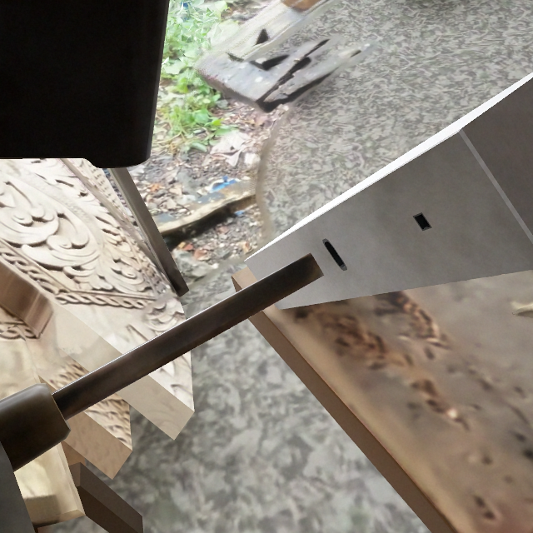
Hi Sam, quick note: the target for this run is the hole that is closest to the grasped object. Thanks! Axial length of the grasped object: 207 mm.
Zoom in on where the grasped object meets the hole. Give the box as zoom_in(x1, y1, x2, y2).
zoom_in(210, 150, 380, 320)
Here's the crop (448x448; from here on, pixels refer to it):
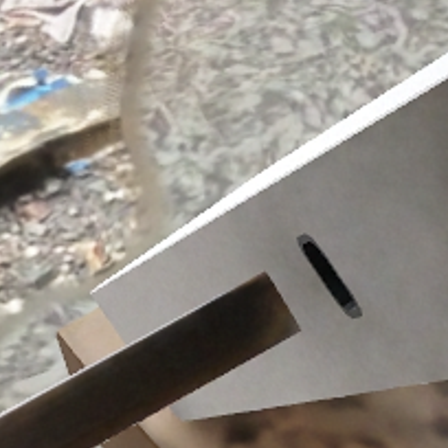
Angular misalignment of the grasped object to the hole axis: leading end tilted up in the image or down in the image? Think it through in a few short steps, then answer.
Leading end at [283, 301]
30 mm back along its center line: [83, 411]
If it were straight, that would be at [94, 439]
The difference has a component of 28.9 px up in the image
At about 8.34 px/mm, that's 28.9 / 8.34 = 3.5 mm
Its rear end leans asin(3.5 / 30) = 7° that way, so its leading end points down in the image
=> down
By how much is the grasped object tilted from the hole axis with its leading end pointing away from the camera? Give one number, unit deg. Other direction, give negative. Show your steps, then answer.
If it were straight, the grasped object would be seen about 70° from end-on
It's seen about 65° from end-on
Its rear end leans 70 - 65 = 5° towards the camera, so its leading end points away from the camera
=> 5
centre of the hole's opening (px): [329, 276]
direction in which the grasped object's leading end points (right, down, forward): [0.83, -0.44, 0.35]
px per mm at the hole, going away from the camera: 2.9
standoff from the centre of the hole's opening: 7.5 mm
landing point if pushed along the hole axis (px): [327, 268]
